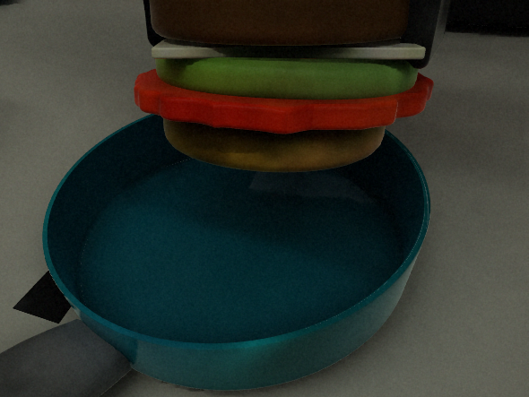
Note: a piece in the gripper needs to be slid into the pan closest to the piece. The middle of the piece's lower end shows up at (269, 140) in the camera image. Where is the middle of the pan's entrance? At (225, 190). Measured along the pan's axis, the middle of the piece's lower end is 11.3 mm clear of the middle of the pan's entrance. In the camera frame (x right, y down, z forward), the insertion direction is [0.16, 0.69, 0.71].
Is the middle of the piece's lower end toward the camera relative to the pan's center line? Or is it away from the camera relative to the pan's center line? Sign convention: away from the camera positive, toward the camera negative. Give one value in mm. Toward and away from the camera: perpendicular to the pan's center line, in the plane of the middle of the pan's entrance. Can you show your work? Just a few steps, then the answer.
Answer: Leading end at (269, 140), pan at (225, 190)
Gap along the axis ≈ 11.3 mm
Pushed straight in, it lands at (270, 171)
Its miss has a component of 13.5 px away from the camera
Scale that way ≈ 2.01 px/mm
Offset = 13.5 / 2.01 = 6.7 mm
Answer: +6.7
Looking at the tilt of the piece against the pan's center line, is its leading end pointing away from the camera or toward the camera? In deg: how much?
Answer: Toward, 17 degrees
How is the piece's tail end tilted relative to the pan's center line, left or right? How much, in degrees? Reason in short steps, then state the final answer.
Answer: Leading end at (269, 140)
30 mm back along its center line: (277, 29)
If it were straight, that would be at (264, 39)
The difference has a component of 15.1 px right
At about 3.95 px/mm, that's 15.1 / 3.95 = 3.8 mm
Its tail end leans asin(3.8 / 30) = 7° that way, so its leading end points left
Answer: Right, 7 degrees
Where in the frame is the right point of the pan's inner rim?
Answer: (417, 170)
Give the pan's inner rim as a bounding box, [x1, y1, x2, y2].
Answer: [48, 96, 423, 341]
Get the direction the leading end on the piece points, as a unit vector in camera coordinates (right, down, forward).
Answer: [0.01, 0.87, 0.50]
